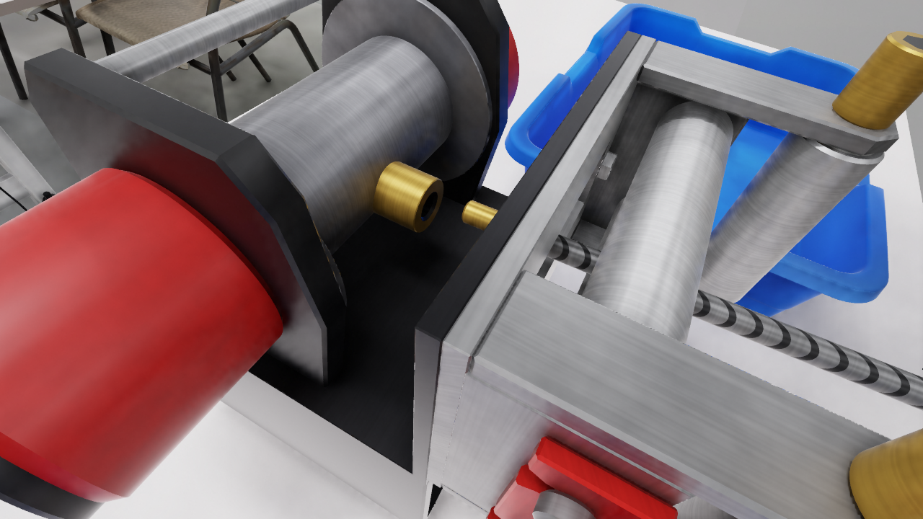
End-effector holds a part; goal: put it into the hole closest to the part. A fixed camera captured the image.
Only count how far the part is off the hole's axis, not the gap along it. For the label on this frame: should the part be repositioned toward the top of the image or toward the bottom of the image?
Bottom

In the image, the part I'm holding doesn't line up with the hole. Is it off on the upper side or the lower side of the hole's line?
upper

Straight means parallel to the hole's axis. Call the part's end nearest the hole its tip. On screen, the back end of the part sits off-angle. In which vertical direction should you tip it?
Down

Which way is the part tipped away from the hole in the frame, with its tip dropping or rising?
dropping
